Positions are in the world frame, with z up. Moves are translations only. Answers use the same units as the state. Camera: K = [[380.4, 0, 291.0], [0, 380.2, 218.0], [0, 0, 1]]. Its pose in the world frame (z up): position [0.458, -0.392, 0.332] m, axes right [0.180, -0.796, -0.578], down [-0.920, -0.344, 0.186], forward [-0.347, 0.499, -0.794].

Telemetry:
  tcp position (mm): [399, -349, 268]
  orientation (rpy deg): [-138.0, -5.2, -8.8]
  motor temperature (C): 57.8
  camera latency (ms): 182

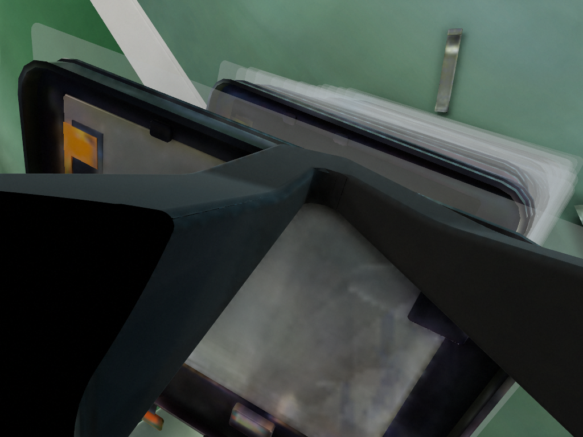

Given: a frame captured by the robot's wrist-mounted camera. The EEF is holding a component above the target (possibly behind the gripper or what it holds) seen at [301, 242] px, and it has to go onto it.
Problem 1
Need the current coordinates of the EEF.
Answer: [399, -349, 268]
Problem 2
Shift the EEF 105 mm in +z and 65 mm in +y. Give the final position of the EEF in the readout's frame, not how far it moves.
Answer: [399, -284, 373]
